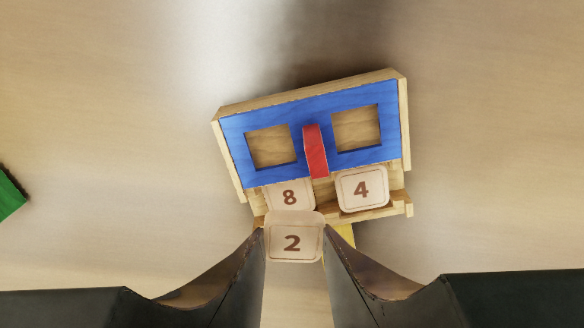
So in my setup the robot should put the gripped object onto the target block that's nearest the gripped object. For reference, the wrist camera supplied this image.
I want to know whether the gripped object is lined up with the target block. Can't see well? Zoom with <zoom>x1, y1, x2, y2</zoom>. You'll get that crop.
<zoom>210, 130, 340, 260</zoom>
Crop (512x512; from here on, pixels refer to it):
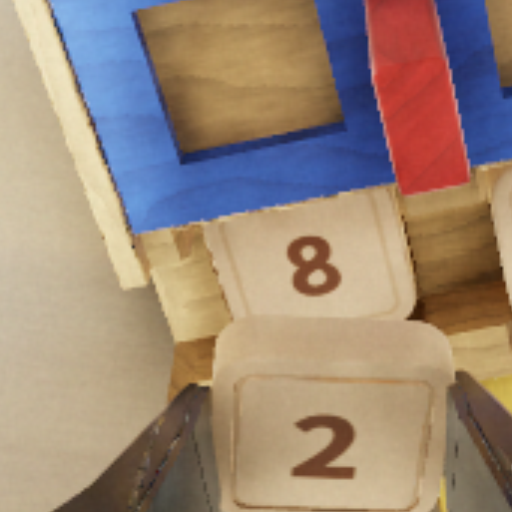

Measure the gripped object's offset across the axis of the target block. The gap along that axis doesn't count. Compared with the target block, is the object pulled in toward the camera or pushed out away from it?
Pulled in

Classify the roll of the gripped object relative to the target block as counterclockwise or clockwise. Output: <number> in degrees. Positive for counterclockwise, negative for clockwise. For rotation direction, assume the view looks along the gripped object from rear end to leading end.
-17

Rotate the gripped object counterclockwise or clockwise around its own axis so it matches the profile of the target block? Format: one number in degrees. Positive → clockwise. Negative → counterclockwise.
-17

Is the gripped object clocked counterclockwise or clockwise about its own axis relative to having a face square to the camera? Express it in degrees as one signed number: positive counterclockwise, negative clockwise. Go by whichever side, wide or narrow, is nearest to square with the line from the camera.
-5

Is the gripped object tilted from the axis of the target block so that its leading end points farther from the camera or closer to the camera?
Closer

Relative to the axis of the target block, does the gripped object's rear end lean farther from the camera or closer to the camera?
Farther

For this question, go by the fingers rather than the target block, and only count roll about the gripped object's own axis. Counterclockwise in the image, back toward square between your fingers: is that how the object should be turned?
Yes

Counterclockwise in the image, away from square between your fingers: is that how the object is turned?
No

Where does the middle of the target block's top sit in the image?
(310, 265)

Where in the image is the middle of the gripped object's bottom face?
(328, 400)

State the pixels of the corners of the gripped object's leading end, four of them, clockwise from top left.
(216, 309), (456, 319), (429, 480), (212, 473)

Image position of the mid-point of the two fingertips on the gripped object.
(322, 366)

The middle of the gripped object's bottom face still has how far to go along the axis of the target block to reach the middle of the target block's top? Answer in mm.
31.7 mm

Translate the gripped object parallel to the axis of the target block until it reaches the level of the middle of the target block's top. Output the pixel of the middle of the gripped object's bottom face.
(326, 254)

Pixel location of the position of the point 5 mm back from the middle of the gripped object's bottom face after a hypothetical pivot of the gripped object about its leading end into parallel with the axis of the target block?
(329, 428)
